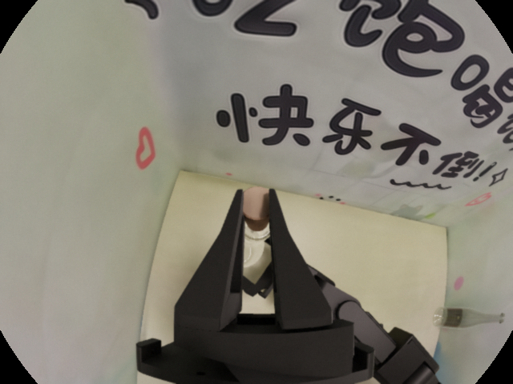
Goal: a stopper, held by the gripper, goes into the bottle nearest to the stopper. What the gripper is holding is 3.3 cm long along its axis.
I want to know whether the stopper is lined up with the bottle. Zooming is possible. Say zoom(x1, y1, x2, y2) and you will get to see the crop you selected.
zoom(200, 170, 300, 270)
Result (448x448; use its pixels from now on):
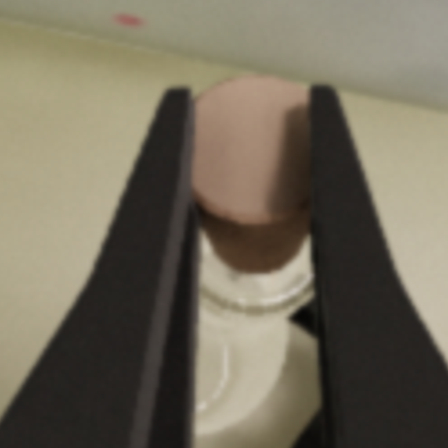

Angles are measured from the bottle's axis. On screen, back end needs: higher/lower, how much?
Lower, 8.4°

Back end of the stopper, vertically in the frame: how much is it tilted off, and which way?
8.4°, up

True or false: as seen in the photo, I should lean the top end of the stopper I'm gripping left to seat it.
False

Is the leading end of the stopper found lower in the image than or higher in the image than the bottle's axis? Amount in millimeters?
0.3 mm higher
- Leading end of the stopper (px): [256, 229]
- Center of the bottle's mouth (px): [255, 235]
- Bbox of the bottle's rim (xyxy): [191, 174, 318, 297]
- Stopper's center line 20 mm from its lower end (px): [256, 182]
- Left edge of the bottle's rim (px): [191, 233]
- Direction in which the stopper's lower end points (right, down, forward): [0.01, 0.49, 0.87]
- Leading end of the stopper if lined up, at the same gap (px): [257, 231]
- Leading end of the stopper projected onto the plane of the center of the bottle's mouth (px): [254, 233]
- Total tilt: 11.4°
